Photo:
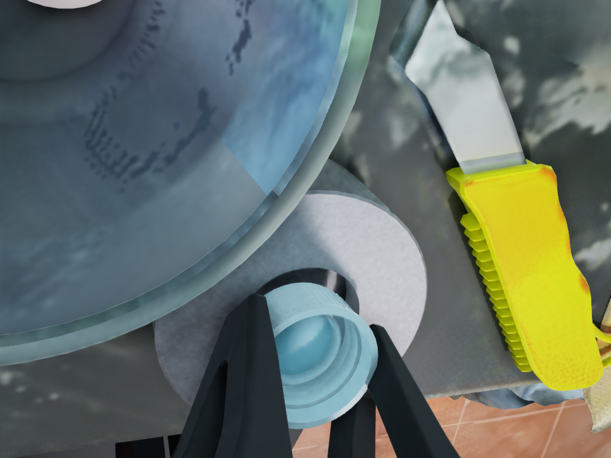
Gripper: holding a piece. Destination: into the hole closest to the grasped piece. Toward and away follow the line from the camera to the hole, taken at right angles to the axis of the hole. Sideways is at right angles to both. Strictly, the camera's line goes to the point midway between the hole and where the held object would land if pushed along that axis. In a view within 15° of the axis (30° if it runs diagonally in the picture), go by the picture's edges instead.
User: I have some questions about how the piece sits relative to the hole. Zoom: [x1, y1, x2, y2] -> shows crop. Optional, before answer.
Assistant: [140, 150, 430, 440]
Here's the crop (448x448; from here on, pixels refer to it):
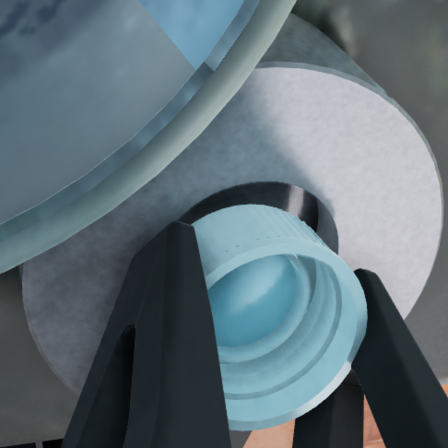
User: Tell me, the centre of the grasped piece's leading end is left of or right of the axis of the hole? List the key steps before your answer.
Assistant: Leading end at (236, 286), hole at (248, 265)
Gap along the axis ≈ 3.2 mm
Pushed straight in, it lands at (230, 274)
Its miss has a component of 19.8 px left
Scale that way ≈ 6.05 px/mm
Offset = 19.8 / 6.05 = 3.3 mm
Final answer: Left
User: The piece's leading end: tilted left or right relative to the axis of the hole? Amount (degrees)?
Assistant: 5° left
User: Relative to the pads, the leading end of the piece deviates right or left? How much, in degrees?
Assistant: 0°
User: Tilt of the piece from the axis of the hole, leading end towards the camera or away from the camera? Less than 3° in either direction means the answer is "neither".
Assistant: Away
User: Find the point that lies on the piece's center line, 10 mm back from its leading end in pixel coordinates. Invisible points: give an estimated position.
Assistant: (256, 318)
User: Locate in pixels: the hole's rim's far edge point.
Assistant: (279, 330)
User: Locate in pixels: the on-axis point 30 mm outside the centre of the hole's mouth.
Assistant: (312, 392)
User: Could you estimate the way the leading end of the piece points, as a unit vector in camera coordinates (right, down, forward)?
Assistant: [-0.34, -0.32, 0.88]
